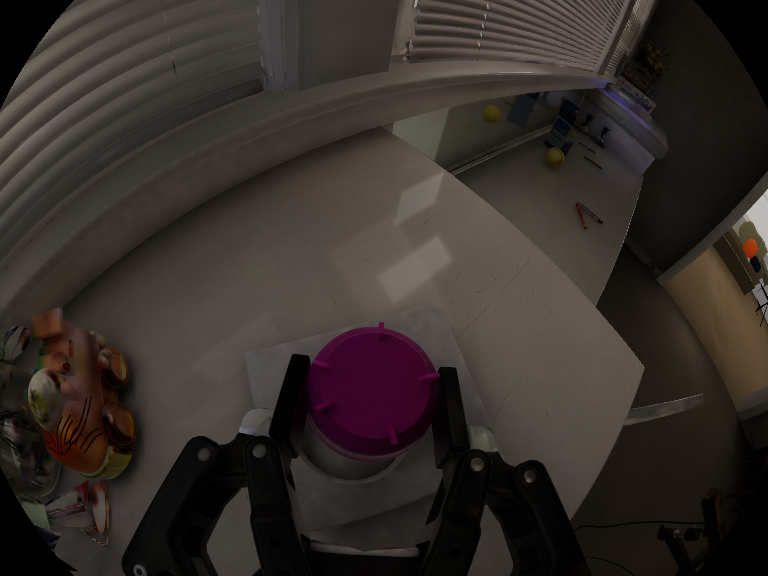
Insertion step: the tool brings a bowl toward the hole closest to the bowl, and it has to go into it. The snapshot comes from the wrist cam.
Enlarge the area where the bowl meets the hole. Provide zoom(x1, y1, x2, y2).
zoom(200, 290, 470, 560)
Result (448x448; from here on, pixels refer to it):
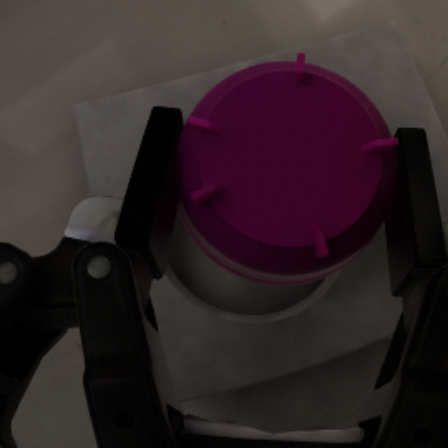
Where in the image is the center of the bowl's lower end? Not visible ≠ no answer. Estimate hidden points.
(282,178)
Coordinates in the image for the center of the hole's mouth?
(251,225)
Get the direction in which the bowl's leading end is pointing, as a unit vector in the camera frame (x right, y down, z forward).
[-0.10, 0.51, 0.86]
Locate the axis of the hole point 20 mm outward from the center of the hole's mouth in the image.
(252,223)
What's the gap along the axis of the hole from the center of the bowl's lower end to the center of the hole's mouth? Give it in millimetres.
Unclear from nearly end-on: probably 19 to 36 mm. A side view would help.
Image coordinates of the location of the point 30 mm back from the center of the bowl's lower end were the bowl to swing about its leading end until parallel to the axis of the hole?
(292,160)
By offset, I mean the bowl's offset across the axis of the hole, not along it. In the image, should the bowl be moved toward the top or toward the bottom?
Bottom
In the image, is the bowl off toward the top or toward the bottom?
Top
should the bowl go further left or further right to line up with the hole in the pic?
further left
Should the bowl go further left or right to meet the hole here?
left
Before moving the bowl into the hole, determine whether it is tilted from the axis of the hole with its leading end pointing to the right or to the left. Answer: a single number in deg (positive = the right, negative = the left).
+0.9
